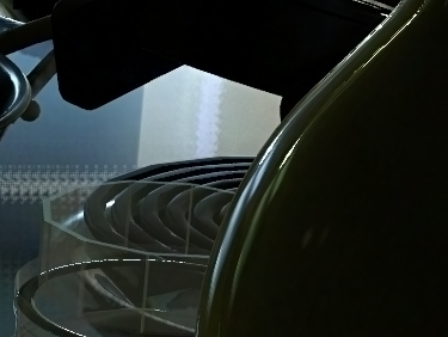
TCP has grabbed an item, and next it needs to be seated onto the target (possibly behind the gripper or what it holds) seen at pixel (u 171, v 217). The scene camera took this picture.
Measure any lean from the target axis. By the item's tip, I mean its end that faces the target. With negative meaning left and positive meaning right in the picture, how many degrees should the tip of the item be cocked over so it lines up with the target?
13°
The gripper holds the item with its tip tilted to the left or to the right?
The tip is tilted to the left.
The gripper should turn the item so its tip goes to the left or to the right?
So the tip goes to the right.
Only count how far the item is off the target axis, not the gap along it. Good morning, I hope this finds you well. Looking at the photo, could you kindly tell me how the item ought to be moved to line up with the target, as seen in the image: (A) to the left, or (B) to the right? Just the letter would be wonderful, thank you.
A
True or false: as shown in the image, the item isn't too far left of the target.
True
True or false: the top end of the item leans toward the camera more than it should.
False
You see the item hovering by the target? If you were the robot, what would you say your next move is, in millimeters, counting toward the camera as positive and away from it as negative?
+9.5 mm
